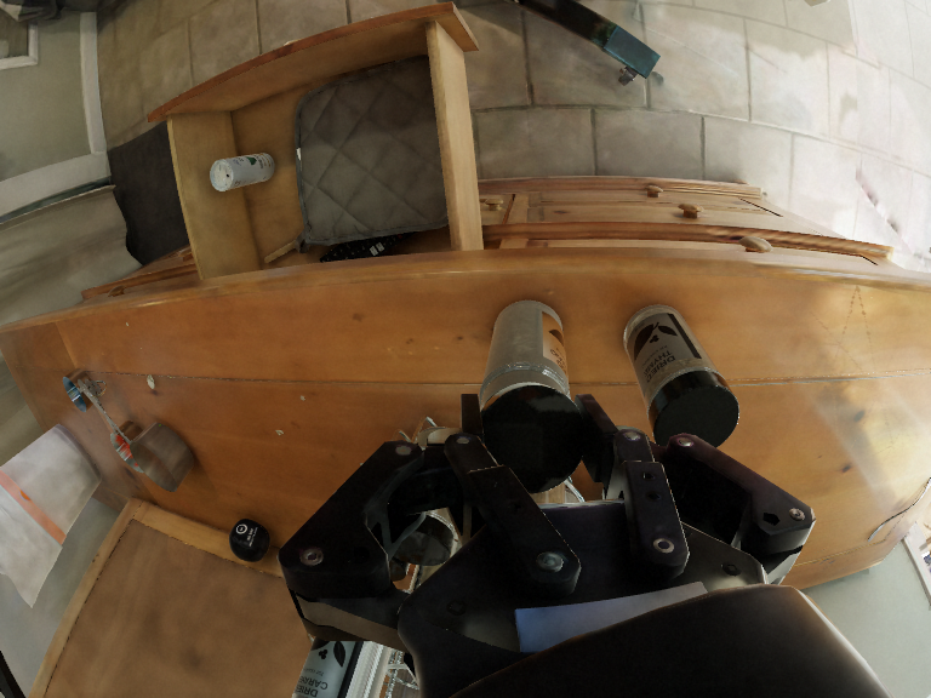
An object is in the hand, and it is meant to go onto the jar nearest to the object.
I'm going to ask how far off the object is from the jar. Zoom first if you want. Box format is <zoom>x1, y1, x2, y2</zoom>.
<zoom>430, 320, 610, 500</zoom>
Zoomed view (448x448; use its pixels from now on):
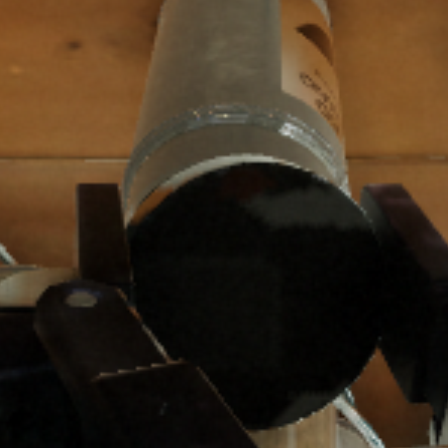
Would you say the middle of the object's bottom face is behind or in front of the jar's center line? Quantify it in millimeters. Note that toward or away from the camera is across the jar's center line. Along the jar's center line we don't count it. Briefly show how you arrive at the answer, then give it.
Leading end at (242, 285), jar at (231, 249)
Gap along the axis ≈ 12.4 mm
Pushed straight on, it lands at (245, 238)
Its miss has a component of 11.1 px toward the viewer
Scale that way ≈ 4.3 px/mm
Offset = 11.1 / 4.3 = 2.6 mm
So: 2.6 mm in front
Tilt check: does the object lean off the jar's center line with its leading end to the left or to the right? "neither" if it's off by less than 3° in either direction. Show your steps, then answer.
Leading end at (242, 285)
10 mm back along its center line: (253, 298)
If it were straight, that would be at (239, 326)
The difference has a component of 11.9 px to the right
At about 6.3 px/mm, that's 11.9 / 6.3 = 1.9 mm
Its tail end leans asin(1.9 / 10) = 11° that way, so its leading end points to the left
So: Left
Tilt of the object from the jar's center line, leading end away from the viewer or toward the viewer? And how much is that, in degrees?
30° away
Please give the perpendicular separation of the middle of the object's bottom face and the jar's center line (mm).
3.4
